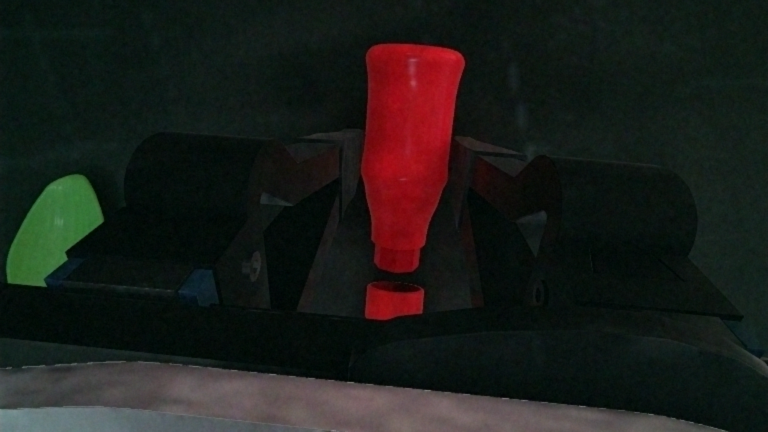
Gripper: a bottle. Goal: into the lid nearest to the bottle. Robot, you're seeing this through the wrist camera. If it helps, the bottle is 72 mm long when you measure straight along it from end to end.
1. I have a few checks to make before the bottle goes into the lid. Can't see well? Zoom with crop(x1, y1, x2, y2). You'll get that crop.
crop(310, 170, 520, 380)
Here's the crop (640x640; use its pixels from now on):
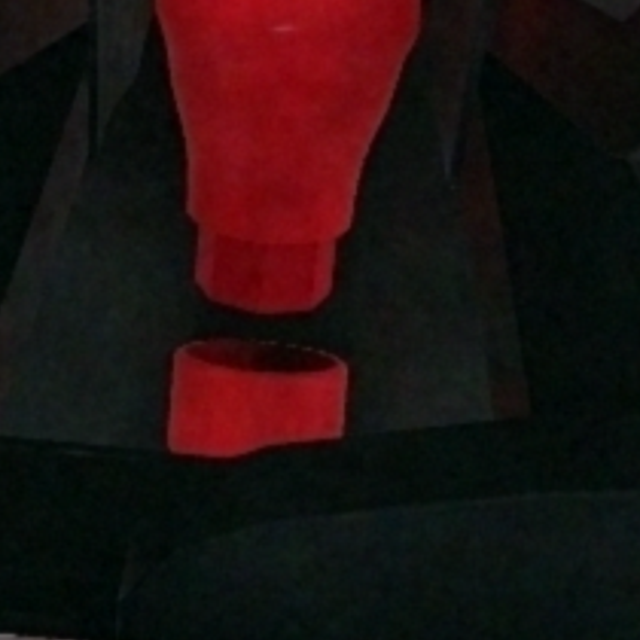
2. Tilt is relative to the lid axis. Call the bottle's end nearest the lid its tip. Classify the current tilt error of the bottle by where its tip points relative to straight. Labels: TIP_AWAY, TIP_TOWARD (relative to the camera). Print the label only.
TIP_AWAY
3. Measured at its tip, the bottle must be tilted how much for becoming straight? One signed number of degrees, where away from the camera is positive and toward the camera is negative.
-15°
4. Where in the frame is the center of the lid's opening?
[261, 356]
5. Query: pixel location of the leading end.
[262, 286]
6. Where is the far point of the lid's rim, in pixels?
[262, 342]
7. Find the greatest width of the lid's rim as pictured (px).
146 px
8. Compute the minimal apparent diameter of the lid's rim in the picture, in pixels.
29 px
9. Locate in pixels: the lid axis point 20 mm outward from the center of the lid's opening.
[275, 186]
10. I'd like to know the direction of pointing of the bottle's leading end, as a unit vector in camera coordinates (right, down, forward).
[-0.08, 0.95, 0.29]
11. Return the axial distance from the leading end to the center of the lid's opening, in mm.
8 mm
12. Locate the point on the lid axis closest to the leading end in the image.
[267, 286]
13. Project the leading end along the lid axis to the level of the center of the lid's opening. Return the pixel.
[256, 355]
